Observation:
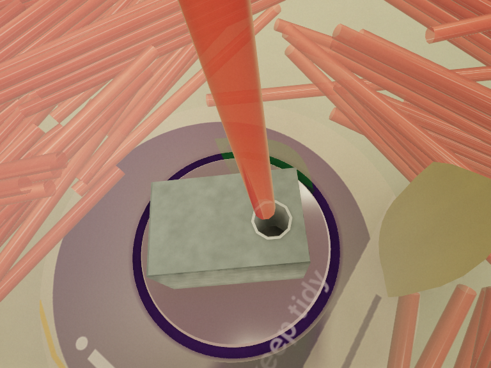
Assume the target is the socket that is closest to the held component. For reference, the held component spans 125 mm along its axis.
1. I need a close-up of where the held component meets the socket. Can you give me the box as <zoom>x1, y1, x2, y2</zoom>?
<zoom>200, 150, 310, 260</zoom>
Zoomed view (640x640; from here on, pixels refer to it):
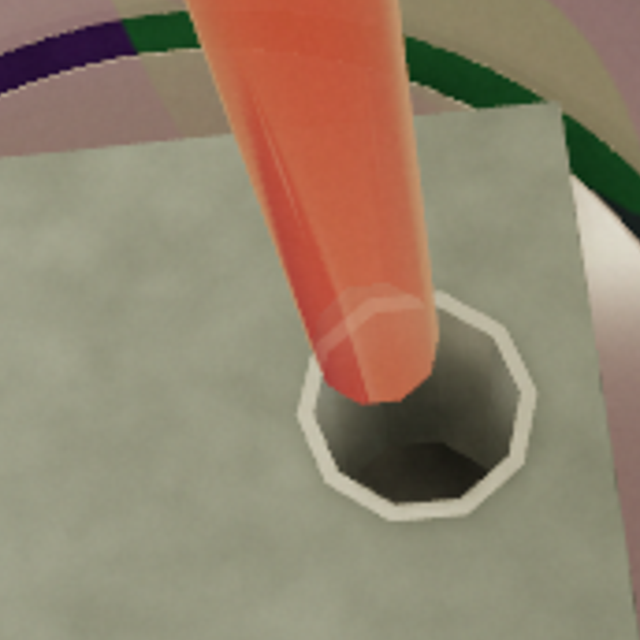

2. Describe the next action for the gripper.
Tilt the held component's top 5° to the far side, pivoting on its bottom. Move the held component 1.7 mm right. Then slide it straight in.
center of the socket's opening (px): (416, 403)
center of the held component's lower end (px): (374, 342)
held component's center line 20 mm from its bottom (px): (338, 189)
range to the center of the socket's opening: 9.2 cm
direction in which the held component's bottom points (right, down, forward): [0.12, 0.33, 0.94]
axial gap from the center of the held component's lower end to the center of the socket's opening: 7.9 mm
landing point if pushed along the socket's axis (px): (380, 399)
